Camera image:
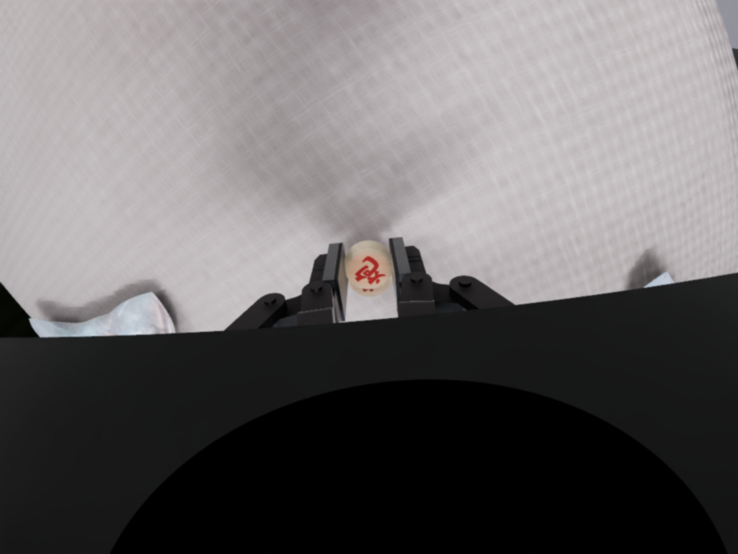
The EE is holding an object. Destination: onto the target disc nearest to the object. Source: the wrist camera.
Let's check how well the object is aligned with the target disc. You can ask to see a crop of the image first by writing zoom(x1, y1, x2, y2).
zoom(270, 160, 440, 330)
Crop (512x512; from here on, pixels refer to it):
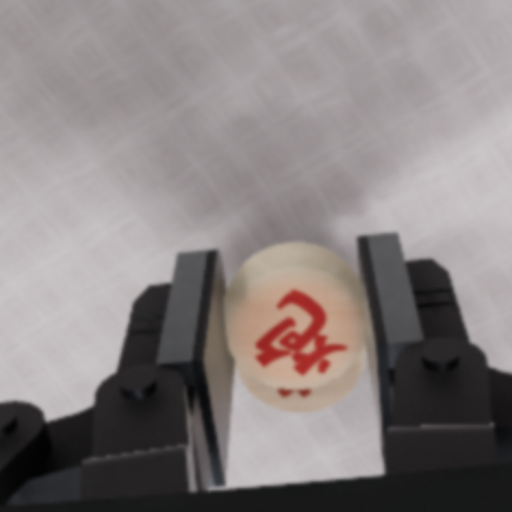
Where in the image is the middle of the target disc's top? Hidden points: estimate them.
[298, 362]
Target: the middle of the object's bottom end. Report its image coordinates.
[295, 300]
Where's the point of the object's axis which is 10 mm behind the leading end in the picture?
[296, 330]
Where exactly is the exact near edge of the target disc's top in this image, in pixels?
[303, 306]
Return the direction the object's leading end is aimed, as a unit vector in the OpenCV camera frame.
[-0.02, -0.53, 0.85]
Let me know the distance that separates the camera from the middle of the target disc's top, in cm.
20.2 cm
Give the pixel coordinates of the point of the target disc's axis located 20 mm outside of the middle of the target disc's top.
[292, 427]
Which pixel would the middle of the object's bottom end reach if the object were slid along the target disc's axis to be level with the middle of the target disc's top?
[296, 291]
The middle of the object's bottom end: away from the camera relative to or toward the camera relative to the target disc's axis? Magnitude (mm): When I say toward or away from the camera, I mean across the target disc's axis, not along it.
Toward, 14.3 mm
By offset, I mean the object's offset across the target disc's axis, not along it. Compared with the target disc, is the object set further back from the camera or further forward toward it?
Further forward
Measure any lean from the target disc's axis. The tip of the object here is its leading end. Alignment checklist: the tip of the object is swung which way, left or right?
left
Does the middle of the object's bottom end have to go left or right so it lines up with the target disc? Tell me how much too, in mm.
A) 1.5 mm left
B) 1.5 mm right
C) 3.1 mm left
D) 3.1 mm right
B
